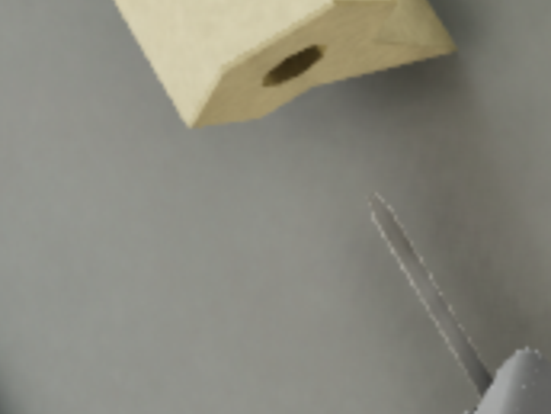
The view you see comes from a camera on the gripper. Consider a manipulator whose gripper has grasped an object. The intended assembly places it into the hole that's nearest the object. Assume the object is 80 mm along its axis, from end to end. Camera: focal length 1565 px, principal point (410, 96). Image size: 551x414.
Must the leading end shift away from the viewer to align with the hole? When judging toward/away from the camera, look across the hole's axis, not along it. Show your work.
Leading end at (369, 192), hole at (294, 65)
Gap along the axis ≈ 14.5 mm
Pushed straight in, it lands at (304, 85)
Its miss has a component of 21.6 px away from the viewer
Scale that way ≈ 2.43 px/mm
Offset = 21.6 / 2.43 = 8.9 mm
=> no
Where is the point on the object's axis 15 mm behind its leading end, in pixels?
(438, 308)
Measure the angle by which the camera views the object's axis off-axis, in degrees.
79
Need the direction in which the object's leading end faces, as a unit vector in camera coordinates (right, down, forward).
[-0.51, -0.83, 0.23]
